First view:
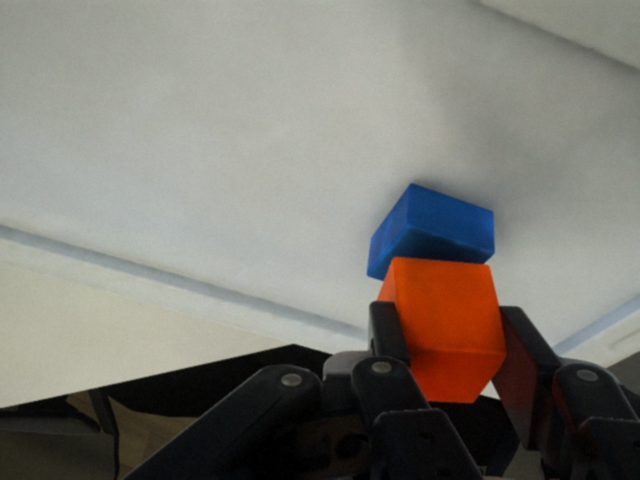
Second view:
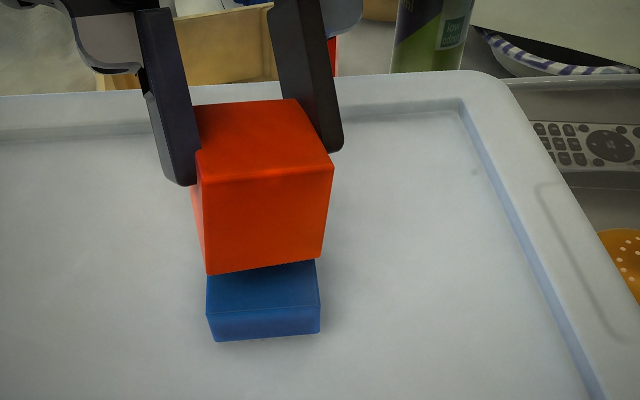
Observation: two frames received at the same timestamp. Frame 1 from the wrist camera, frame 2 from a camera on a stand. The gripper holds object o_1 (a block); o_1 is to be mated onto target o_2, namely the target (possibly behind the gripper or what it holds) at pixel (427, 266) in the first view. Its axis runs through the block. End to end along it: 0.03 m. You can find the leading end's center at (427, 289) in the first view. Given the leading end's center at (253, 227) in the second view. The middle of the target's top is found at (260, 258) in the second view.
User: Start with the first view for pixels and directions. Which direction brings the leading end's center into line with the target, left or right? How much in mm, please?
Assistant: Left, 0.2 mm
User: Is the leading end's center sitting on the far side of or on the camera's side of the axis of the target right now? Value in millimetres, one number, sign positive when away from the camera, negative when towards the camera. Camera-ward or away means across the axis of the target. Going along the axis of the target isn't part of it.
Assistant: -3.3
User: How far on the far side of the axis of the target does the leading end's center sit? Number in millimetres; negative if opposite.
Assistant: -3.3
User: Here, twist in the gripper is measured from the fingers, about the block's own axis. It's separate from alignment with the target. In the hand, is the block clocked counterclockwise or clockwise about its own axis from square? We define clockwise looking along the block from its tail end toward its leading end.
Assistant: Clockwise
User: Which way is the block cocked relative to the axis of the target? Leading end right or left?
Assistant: Left
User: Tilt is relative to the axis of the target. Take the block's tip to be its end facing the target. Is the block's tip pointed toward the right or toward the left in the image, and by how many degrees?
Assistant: Toward the left, 9°
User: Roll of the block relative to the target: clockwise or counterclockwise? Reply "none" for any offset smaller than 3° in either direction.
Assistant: Counterclockwise
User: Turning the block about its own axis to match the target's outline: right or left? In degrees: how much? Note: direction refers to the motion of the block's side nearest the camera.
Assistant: Right, 11°
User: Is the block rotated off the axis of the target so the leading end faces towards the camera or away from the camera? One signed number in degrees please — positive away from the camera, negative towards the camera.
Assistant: 4
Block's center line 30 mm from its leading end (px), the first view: (441, 378)
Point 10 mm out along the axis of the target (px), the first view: (426, 293)
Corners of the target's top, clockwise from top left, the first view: (407, 225), (497, 254), (445, 302), (364, 277)
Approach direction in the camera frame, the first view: [0.14, -0.81, 0.58]
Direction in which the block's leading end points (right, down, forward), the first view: [-0.01, -0.76, 0.65]
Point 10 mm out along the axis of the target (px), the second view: (258, 236)
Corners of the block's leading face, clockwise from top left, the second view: (190, 197), (290, 185), (321, 259), (206, 278)
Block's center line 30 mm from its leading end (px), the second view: (256, 133)
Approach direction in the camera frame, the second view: [-0.01, 0.66, 0.76]
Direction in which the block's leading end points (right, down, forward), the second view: [-0.11, 0.75, 0.65]
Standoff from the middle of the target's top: 10.3 mm
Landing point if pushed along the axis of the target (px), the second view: (256, 249)
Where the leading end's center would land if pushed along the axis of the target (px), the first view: (428, 261)
